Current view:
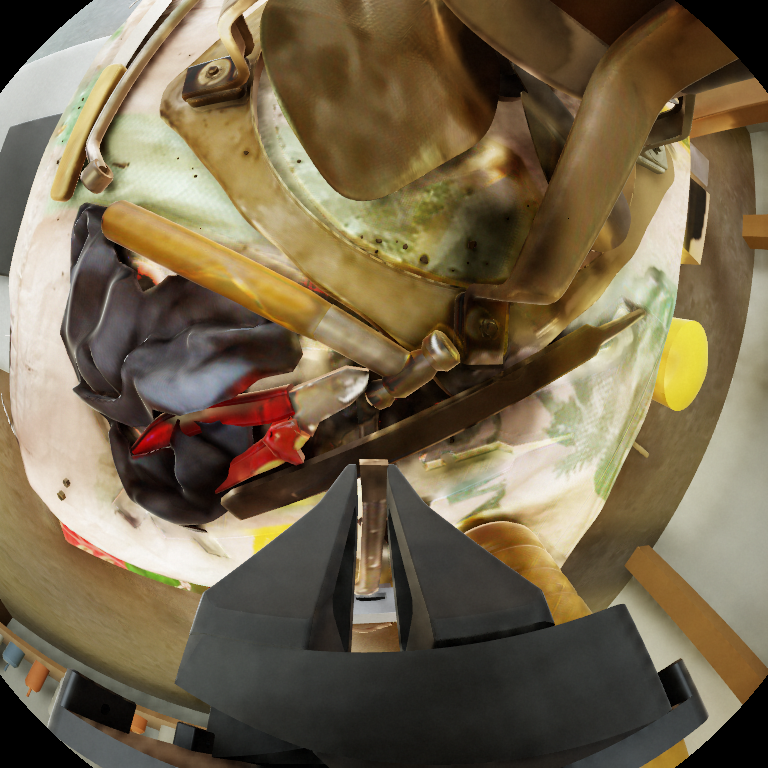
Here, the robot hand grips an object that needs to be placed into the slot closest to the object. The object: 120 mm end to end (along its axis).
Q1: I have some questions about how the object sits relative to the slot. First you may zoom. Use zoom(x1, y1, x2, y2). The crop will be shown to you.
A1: zoom(300, 550, 400, 650)
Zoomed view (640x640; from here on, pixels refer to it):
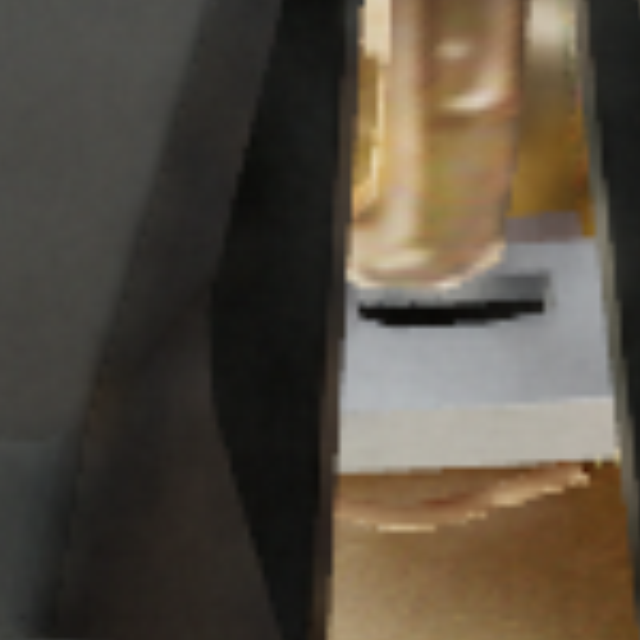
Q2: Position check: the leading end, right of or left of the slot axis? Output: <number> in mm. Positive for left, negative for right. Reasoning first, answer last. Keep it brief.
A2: Leading end at (408, 280), slot at (456, 300)
Gap along the axis ≈ 7.3 mm
Pushed straight in, it lands at (406, 299)
Its miss has a component of 49.9 px left
Scale that way ≈ 10.33 px/mm
Offset = 49.9 / 10.33 = 4.8 mm
=> 4.8
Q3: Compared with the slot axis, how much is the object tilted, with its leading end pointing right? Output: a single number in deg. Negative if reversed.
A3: 2
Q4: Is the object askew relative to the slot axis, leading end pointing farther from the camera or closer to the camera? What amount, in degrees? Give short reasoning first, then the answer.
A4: If it were straight, the object would be seen about 15° from end-on
It's seen about 21° from end-on
Its back end leans 21 - 15 = 6° farther from the camera, so its leading end points closer to the camera
=> closer, 6°
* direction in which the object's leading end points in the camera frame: [-0.06, 0.84, 0.54]
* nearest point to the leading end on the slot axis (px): (459, 281)
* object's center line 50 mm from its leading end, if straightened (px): (423, 109)
